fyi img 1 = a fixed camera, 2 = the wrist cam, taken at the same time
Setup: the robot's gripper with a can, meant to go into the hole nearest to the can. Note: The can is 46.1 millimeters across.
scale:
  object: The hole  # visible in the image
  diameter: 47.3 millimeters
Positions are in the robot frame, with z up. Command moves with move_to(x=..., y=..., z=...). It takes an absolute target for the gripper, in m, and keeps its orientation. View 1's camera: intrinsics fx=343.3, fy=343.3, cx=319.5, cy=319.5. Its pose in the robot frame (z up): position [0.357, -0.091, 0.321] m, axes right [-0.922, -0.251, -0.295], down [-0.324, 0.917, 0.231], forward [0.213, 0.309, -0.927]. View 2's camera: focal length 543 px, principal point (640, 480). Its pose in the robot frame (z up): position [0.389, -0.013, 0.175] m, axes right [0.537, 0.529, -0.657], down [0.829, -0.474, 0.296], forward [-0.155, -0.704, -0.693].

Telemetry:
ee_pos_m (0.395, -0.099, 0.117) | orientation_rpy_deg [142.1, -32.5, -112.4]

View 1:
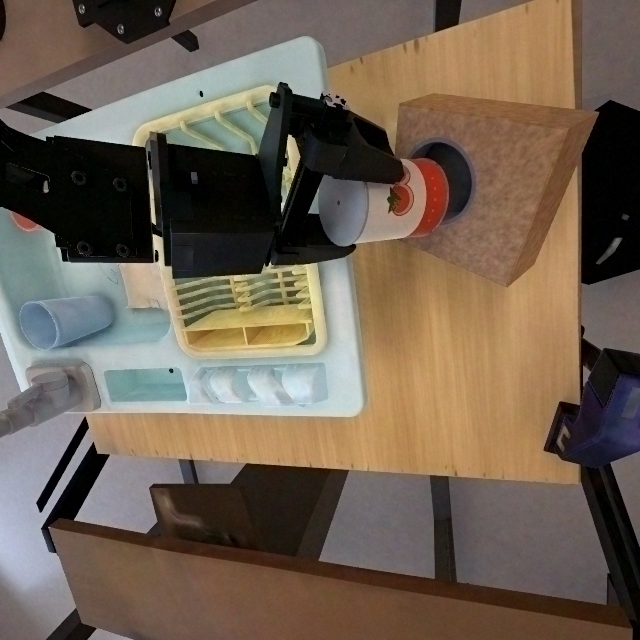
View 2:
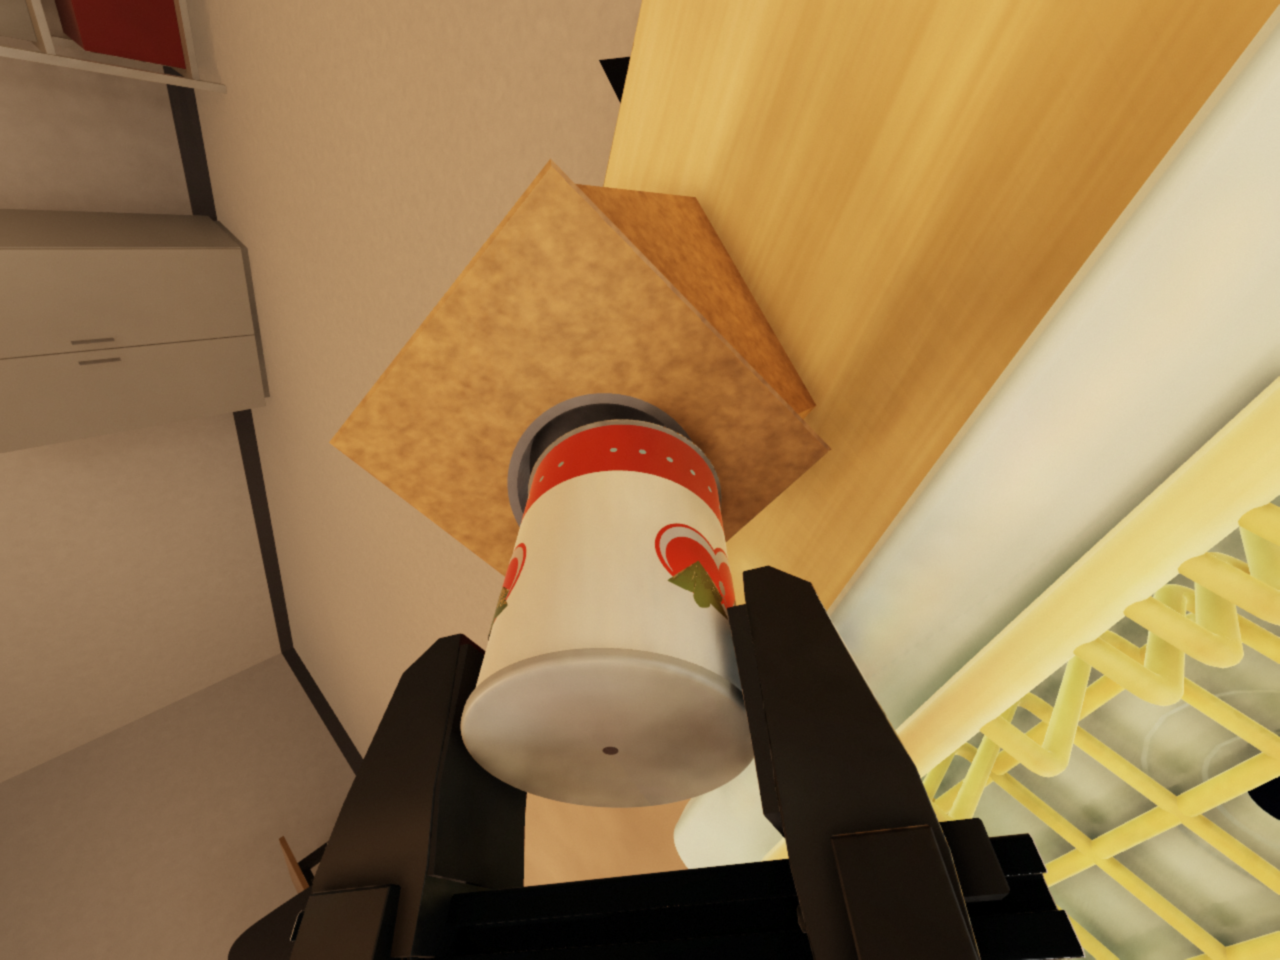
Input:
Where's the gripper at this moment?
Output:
(0.395, -0.099, 0.117)

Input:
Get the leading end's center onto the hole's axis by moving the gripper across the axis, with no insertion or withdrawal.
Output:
move_to(x=0.394, y=-0.104, z=0.121)
